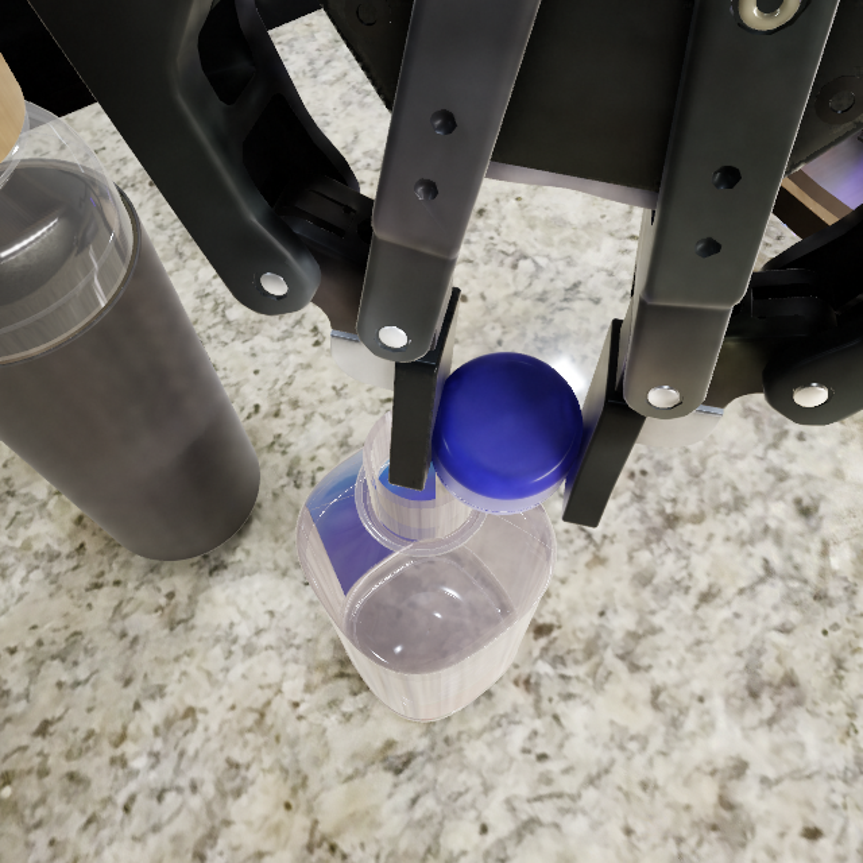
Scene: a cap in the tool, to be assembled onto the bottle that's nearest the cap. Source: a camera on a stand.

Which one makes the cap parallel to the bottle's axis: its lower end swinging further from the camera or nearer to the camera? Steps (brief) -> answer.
If it were straight, the cap would be seen about 26° from end-on
It's seen about 13° from end-on
Its upper end leans 26 - 13 = 13° nearer to the camera, so its lower end points further from the camera
=> Nearer
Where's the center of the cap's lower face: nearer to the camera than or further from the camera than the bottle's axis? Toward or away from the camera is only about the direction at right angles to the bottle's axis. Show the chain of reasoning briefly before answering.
Lower end at (500, 444), bottle at (421, 453)
Gap along the axis ≈ 4.2 mm
Pushed straight on, it lands at (499, 452)
Its miss has a component of 6.0 px further from the camera
Scale that way ≈ 4.23 px/mm
Offset = 6.0 / 4.23 = 1.4 mm
=> Further
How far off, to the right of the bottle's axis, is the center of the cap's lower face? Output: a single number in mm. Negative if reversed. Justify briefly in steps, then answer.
Lower end at (500, 444), bottle at (421, 453)
Gap along the axis ≈ 4.2 mm
Pushed straight on, it lands at (499, 452)
Its miss has a component of 77.8 px to the right
Scale that way ≈ 4.67 px/mm
Offset = 77.8 / 4.67 = 16.7 mm
=> 16.7
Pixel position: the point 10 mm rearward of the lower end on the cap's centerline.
(504, 432)
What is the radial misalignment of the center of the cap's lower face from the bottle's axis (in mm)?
16.7 mm
